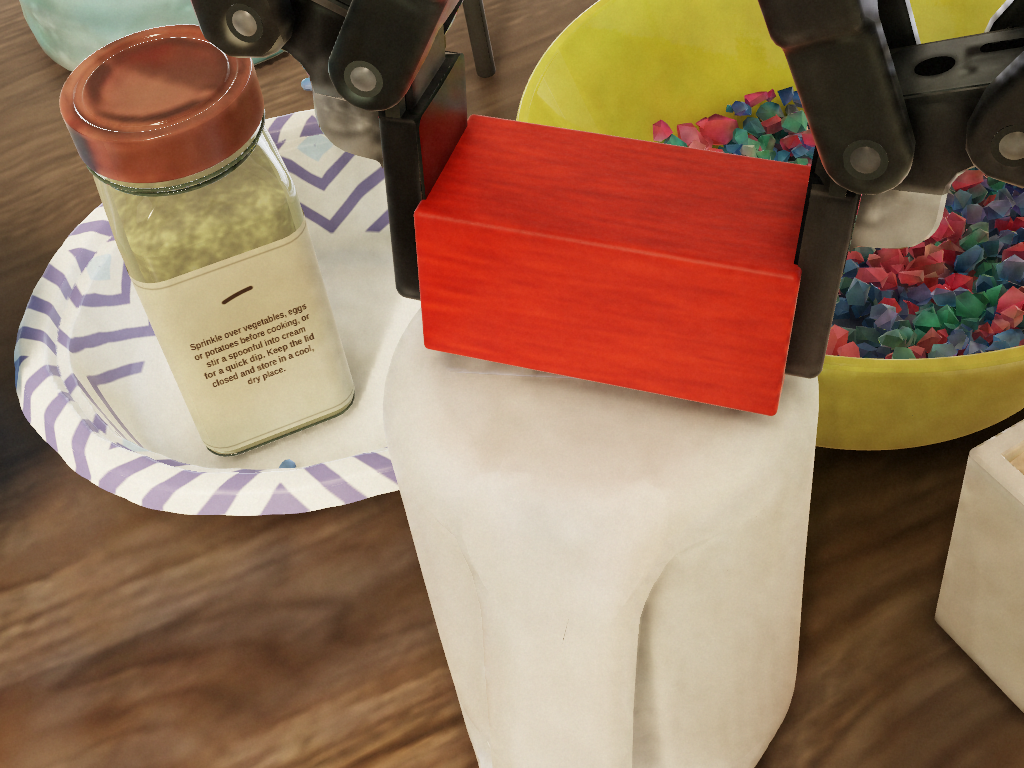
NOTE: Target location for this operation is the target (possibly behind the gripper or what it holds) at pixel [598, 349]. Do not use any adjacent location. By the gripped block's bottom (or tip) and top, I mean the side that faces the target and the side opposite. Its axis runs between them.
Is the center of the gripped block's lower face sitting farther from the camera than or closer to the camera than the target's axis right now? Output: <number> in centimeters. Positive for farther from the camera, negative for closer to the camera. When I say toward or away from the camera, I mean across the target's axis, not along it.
+0.05

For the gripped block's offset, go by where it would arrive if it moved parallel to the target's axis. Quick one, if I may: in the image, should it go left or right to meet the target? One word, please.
left

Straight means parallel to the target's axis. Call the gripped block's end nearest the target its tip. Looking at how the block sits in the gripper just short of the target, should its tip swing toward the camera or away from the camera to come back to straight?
Its tip should swing 4° away from the camera.

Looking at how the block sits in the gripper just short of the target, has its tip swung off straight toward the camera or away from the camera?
Its tip has swung 4° toward the camera.

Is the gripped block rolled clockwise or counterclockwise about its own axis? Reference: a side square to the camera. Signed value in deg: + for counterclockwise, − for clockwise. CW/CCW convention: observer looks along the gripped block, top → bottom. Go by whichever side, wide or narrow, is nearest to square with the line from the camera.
-12
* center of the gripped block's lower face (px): (614, 327)
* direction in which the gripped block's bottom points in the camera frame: [0.02, 0.72, 0.69]
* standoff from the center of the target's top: 0.48 cm
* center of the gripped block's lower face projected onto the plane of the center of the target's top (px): (616, 346)
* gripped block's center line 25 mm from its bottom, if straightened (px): (605, 217)
